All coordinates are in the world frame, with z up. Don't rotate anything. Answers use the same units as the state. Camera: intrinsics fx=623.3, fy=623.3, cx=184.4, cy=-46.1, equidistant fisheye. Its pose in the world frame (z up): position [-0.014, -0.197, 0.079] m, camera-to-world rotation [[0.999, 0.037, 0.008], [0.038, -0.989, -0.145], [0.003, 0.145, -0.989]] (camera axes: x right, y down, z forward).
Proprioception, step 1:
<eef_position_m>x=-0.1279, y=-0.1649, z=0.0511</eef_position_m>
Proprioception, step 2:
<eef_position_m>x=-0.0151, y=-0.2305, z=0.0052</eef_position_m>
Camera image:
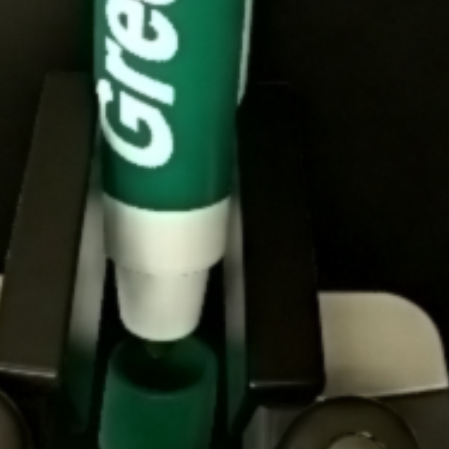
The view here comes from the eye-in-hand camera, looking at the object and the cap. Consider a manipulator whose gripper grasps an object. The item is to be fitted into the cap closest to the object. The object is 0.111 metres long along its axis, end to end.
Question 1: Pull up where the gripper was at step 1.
x=-0.1279, y=-0.1649, z=0.0511
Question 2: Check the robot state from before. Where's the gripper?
x=-0.0151, y=-0.2305, z=0.0052
